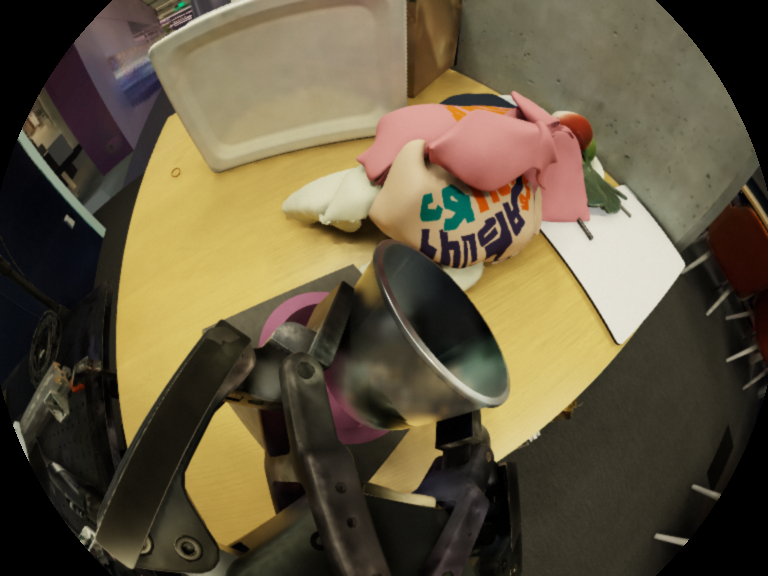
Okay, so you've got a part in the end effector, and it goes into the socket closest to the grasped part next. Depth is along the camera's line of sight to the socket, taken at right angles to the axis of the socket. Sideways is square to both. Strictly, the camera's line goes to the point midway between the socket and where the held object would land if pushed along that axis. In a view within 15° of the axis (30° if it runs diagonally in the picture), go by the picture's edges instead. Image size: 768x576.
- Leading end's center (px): [369, 376]
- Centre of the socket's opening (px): [342, 360]
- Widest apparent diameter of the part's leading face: 116 px
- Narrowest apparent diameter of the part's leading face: 75 px
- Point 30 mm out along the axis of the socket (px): [371, 332]
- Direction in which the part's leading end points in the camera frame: [-0.66, 0.62, 0.42]
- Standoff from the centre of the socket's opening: 10 mm
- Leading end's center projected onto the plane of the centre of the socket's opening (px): [359, 383]
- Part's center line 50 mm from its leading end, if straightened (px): [436, 324]
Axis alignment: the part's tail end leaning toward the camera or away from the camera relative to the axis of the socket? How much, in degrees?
Away, 13°
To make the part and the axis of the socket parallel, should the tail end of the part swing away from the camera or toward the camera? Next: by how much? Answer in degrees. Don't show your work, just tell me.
Toward, 13°
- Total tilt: 13°
